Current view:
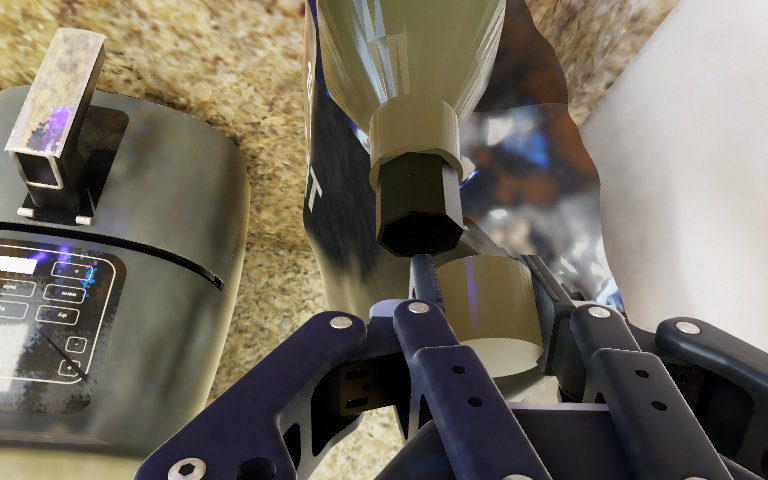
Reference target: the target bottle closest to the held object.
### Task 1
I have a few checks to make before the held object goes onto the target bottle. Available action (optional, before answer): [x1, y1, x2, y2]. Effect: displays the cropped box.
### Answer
[320, 70, 670, 420]
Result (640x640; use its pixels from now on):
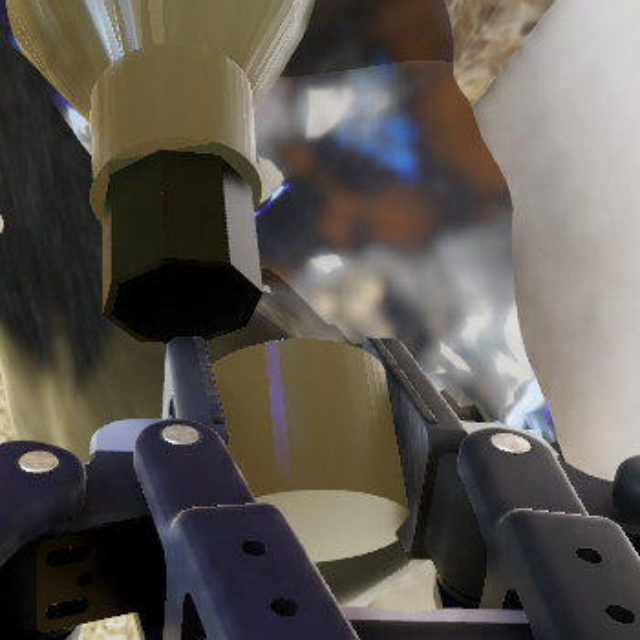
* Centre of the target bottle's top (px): [181, 304]
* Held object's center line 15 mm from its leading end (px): [298, 467]
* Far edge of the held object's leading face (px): [289, 426]
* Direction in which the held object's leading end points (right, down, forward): [0.01, -0.83, 0.55]
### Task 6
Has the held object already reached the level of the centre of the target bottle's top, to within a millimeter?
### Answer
No
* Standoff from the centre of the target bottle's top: 8.5 mm
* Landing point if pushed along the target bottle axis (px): [283, 342]
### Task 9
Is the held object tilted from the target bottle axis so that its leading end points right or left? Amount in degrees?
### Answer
1 degree right
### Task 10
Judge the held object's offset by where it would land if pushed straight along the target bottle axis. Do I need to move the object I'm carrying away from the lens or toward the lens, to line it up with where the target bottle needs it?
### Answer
I need to move it toward the lens.
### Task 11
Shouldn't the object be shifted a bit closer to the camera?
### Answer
Yes
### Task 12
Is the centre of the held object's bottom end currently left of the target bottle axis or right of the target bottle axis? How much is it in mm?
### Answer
16.5 mm right
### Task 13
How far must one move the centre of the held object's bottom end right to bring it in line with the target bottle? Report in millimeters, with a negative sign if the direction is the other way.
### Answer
-16.5
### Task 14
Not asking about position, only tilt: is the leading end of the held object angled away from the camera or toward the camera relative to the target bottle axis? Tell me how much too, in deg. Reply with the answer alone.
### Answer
1 degree away
